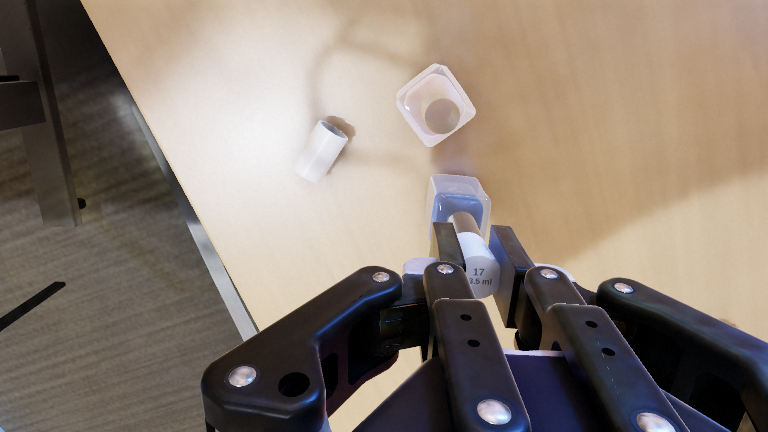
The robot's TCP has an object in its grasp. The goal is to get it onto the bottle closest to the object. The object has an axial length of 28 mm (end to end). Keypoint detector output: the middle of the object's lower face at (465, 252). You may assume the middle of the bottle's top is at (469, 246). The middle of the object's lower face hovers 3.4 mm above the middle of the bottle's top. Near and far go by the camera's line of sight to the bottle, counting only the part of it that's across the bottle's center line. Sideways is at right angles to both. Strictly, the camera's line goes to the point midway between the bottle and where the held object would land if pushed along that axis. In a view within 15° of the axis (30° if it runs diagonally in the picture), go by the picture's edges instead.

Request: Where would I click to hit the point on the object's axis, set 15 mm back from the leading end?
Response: (472, 265)

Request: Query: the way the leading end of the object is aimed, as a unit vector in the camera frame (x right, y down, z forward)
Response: [0.03, -0.23, 0.97]

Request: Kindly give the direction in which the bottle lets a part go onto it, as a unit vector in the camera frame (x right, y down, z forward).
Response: [0.03, -0.34, 0.94]

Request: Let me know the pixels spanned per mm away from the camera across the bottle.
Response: 2.2

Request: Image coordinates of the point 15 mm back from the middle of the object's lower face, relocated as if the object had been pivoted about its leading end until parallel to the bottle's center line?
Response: (471, 269)

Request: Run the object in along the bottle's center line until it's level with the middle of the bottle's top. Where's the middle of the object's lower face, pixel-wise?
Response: (464, 248)

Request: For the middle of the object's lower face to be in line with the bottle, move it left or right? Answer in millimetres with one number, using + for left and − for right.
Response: -1.9

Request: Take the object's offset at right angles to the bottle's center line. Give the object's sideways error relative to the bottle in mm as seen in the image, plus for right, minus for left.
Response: -1.9 mm

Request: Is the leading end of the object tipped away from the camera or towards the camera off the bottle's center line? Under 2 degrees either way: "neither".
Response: away

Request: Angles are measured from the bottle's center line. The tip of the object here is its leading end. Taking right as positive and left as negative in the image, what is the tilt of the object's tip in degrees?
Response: -3°
